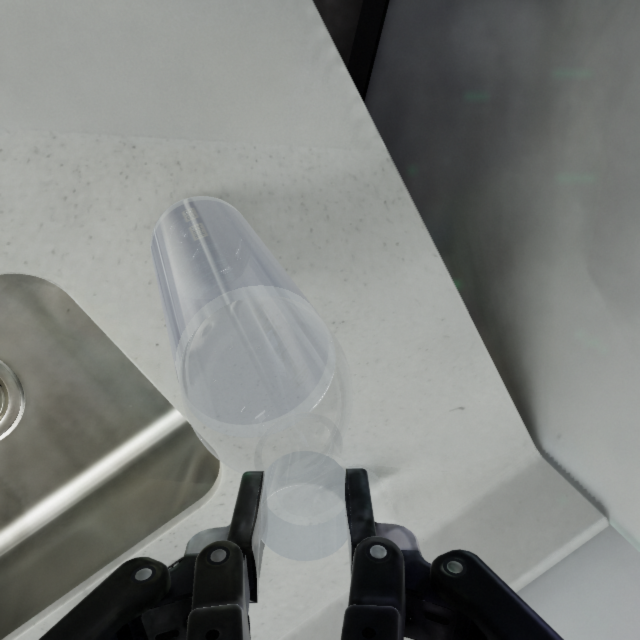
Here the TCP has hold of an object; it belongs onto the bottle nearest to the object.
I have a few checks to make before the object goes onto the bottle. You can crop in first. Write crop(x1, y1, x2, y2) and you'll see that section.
crop(190, 380, 400, 590)
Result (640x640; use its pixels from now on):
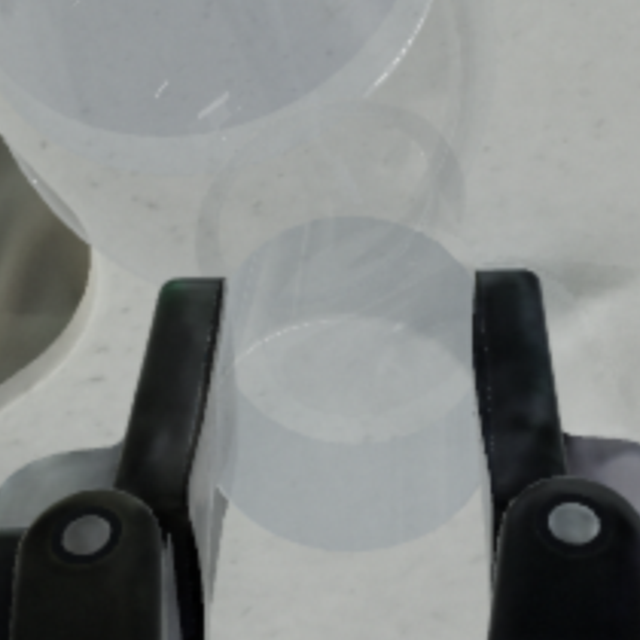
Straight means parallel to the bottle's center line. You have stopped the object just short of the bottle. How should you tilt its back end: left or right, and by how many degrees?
Right, 16°
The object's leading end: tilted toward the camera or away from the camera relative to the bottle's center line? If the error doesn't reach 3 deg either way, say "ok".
away
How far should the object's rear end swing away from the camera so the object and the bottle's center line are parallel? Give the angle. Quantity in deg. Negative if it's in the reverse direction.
10
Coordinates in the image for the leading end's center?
(353, 332)
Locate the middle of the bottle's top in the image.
(335, 228)
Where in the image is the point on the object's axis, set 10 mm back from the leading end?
(349, 390)
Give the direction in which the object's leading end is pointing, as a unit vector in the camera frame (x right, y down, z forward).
[0.02, -0.35, 0.94]
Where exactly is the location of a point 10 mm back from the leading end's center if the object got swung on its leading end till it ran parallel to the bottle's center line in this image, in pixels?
(380, 393)
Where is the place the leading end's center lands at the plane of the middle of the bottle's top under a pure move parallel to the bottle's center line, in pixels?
(312, 240)
